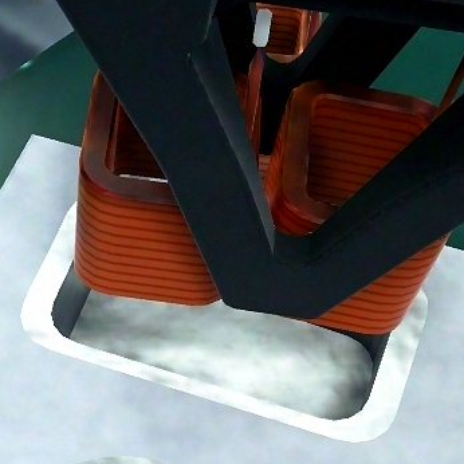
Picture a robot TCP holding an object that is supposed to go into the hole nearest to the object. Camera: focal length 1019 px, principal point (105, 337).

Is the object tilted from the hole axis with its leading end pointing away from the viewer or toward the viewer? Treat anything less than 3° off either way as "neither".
neither
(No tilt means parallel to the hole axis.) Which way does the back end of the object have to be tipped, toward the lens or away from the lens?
Toward the lens
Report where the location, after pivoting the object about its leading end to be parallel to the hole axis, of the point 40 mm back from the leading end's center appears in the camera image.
(279, 44)
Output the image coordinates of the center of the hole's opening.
(224, 304)
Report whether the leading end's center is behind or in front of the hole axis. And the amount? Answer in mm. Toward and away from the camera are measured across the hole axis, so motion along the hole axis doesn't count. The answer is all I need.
behind, 3.9 mm
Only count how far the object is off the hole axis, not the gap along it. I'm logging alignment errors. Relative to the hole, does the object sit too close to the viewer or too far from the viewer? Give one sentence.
It sits too far from the viewer.
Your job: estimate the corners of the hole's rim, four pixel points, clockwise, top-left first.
(104, 195), (404, 279), (365, 432), (37, 330)
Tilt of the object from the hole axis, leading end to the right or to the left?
left
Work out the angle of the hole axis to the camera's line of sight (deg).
36.6°
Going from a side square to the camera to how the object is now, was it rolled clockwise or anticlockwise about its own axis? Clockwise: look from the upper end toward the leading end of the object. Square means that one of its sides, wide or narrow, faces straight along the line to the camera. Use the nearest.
anticlockwise
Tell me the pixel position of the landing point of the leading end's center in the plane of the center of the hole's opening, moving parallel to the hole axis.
(235, 288)
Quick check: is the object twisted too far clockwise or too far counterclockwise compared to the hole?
counterclockwise
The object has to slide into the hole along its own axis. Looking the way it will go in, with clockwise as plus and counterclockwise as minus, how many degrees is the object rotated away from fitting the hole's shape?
-12.6°
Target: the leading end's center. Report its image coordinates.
(243, 242)
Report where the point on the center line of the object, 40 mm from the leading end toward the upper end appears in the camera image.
(299, 41)
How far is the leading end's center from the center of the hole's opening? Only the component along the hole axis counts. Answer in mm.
12.2 mm
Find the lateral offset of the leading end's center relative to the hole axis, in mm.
4.1 mm
